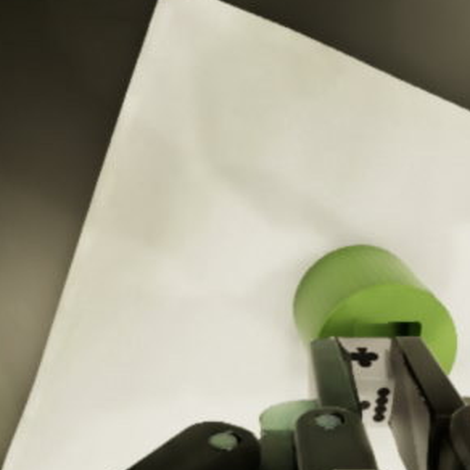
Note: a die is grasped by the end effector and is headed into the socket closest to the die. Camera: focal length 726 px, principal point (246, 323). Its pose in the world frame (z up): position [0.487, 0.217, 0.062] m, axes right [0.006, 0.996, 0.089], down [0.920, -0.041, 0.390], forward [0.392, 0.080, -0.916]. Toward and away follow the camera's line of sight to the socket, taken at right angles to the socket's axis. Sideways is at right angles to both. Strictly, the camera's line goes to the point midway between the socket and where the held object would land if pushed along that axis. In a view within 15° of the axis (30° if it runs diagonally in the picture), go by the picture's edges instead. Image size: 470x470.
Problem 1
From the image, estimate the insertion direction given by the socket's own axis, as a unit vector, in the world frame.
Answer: [0.00, 0.00, -1.00]
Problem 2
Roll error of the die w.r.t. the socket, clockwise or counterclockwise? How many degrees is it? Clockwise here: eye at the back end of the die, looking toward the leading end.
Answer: 0.6° clockwise
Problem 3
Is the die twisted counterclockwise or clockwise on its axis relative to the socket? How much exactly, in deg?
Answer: 0.6° clockwise
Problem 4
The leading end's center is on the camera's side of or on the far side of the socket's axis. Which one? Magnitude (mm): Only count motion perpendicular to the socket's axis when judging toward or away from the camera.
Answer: 4.4 mm to the camera's side
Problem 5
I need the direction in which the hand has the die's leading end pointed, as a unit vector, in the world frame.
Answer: [-0.26, 0.07, -0.96]
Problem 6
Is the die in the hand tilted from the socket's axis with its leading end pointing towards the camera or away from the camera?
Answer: Towards
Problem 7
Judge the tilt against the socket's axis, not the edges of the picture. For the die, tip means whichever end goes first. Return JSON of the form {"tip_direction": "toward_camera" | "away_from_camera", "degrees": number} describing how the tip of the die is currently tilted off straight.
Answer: {"tip_direction": "toward_camera", "degrees": 11.4}
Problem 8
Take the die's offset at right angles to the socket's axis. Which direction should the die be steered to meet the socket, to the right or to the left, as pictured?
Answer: It should be steered to the right.
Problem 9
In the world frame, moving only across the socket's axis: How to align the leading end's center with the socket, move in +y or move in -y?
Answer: +y
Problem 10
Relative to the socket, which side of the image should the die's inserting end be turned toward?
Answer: Left
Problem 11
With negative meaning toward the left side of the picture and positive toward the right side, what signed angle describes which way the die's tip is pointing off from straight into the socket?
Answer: +10.7°
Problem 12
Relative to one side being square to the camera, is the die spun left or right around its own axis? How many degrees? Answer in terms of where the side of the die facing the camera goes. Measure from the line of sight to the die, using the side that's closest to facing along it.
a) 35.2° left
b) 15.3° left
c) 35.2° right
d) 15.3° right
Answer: d
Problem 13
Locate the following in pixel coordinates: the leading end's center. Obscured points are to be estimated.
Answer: (355, 360)
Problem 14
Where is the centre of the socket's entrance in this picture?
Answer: (385, 354)
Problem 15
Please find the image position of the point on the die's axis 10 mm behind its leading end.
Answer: (361, 388)
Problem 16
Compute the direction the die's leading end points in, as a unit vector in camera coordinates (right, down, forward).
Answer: [-0.02, -0.62, 0.79]
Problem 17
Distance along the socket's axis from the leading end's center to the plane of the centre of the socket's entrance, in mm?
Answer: 2.9 mm
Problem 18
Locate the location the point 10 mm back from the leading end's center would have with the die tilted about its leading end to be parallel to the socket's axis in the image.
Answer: (364, 379)
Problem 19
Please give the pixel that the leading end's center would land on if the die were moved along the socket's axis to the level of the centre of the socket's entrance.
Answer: (352, 355)
